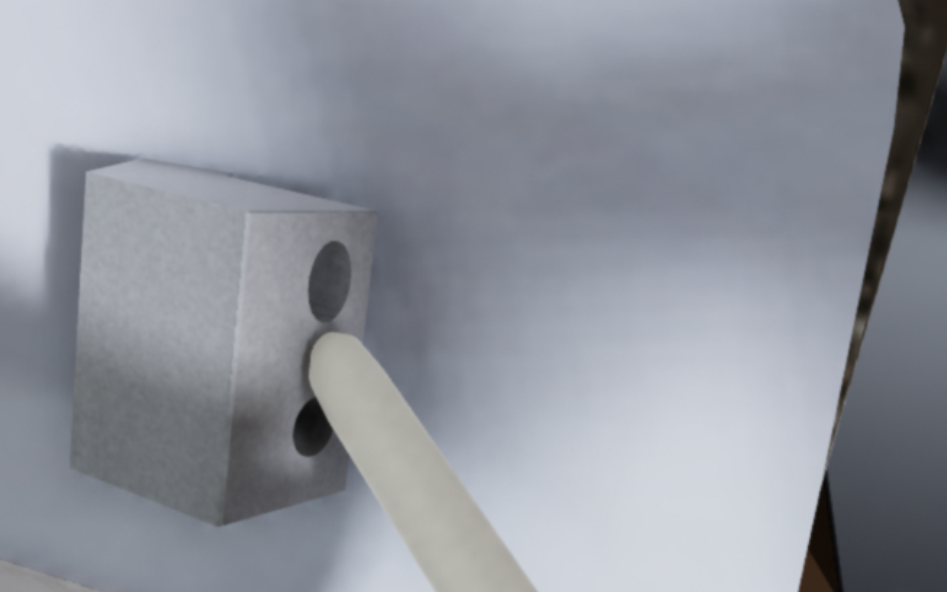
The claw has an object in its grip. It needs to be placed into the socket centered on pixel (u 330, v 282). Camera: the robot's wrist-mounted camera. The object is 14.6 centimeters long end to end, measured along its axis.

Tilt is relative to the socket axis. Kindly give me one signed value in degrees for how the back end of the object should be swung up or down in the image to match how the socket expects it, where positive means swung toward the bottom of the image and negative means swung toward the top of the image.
-24°
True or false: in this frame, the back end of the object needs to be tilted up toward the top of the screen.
True
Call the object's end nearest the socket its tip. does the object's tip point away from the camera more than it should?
yes
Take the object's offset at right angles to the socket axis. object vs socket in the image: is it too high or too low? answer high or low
low
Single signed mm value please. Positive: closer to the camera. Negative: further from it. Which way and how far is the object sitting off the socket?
-1.0
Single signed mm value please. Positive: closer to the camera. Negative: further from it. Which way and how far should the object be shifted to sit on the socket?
1.0
